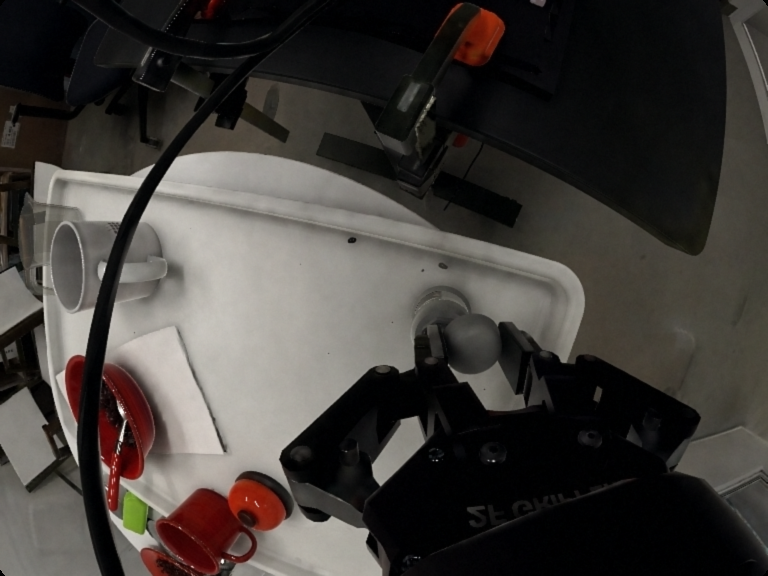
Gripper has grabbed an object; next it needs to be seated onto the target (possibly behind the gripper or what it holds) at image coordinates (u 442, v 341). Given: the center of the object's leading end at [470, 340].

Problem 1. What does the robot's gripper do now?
Tilt the object's rear end 3° left and 15° to the near side, pivoting on its leading end. Shift the object 14.7 mm left. Then slide it straight on.
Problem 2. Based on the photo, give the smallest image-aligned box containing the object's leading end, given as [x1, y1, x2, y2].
[440, 313, 499, 365]
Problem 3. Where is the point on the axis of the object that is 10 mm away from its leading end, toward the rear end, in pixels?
[474, 351]
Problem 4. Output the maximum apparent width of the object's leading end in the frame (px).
61
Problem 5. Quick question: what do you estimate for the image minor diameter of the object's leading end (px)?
50
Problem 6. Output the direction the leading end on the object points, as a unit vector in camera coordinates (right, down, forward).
[0.05, -0.38, 0.92]
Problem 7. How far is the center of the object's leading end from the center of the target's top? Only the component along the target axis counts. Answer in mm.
8.7 mm
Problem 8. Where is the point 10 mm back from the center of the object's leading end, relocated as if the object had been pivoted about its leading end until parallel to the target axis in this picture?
[472, 346]
